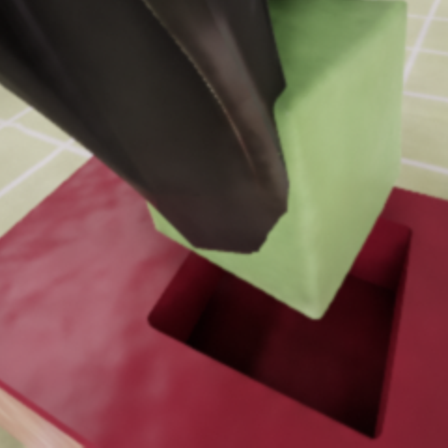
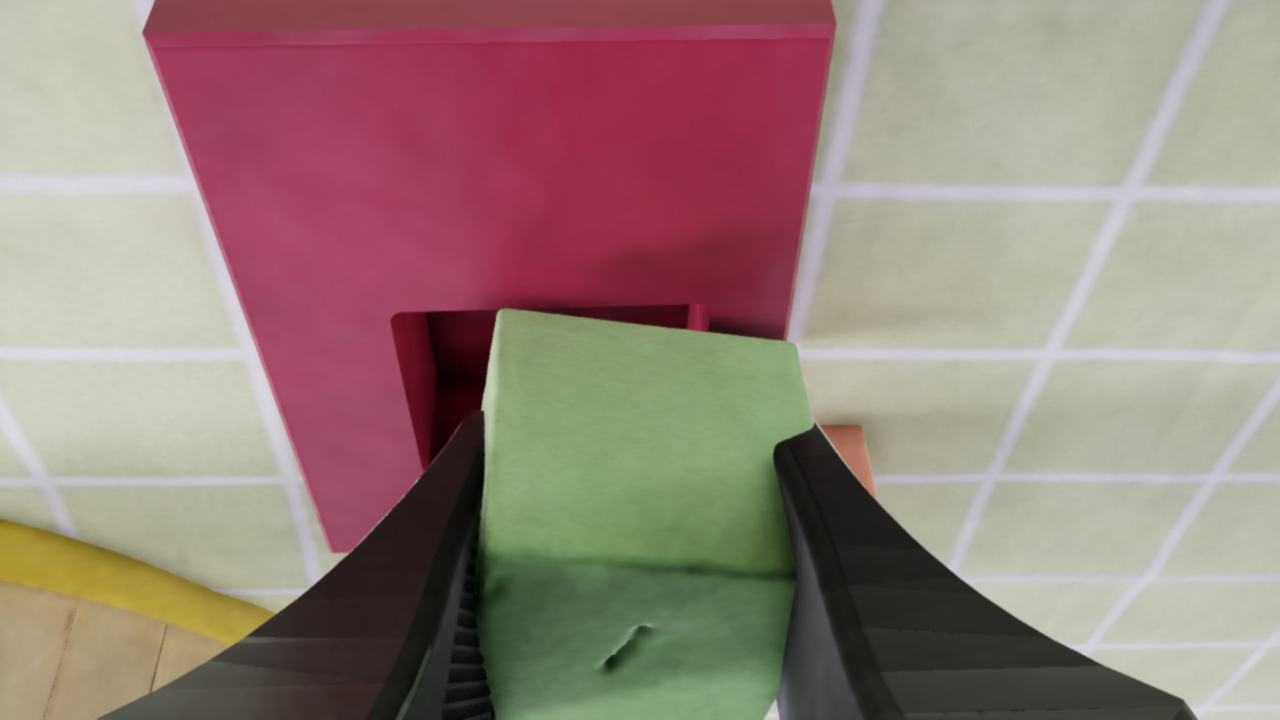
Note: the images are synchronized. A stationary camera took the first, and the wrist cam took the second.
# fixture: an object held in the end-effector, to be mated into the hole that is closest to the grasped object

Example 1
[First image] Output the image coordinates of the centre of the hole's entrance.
(290, 271)

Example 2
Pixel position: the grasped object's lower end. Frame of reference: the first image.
(279, 200)

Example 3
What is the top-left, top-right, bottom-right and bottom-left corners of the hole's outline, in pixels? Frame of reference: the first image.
(241, 175), (419, 227), (379, 442), (140, 322)

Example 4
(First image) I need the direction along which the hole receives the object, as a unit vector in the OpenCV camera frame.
[0.08, 0.83, 0.55]

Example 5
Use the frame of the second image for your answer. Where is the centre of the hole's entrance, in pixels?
(556, 405)

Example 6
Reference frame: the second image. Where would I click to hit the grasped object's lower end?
(623, 424)

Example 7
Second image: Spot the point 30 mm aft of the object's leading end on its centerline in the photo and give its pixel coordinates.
(627, 633)

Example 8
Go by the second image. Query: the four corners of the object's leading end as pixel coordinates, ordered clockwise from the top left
(497, 303), (800, 342), (726, 523), (467, 496)

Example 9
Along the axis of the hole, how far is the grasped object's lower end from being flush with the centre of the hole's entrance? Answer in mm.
7.5 mm

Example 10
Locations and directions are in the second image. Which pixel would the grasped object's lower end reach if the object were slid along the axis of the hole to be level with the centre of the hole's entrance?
(621, 377)

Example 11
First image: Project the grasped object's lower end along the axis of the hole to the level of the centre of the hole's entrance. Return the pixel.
(280, 227)

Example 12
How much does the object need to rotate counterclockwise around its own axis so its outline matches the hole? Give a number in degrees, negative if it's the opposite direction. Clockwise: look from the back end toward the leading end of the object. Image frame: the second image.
+11

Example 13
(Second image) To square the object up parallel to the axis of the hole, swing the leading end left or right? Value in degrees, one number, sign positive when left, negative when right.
+1

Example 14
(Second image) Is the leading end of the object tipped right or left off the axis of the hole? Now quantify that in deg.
right, 1°

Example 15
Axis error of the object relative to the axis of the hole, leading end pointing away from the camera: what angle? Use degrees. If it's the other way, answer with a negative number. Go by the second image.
+5

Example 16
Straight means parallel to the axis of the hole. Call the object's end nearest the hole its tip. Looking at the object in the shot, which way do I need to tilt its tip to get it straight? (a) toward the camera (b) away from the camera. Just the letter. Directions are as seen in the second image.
a

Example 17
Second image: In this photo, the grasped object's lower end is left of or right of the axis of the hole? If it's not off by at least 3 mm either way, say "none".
right

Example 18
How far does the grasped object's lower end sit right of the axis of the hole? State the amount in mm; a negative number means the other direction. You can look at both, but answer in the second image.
+8.6

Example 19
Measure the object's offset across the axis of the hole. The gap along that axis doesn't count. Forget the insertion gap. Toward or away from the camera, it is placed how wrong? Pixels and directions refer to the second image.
Too much toward the camera

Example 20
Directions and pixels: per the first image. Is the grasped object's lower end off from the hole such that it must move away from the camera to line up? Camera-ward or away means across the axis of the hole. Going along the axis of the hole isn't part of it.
no

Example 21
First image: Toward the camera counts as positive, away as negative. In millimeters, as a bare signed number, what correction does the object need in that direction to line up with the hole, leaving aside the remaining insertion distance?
10.0
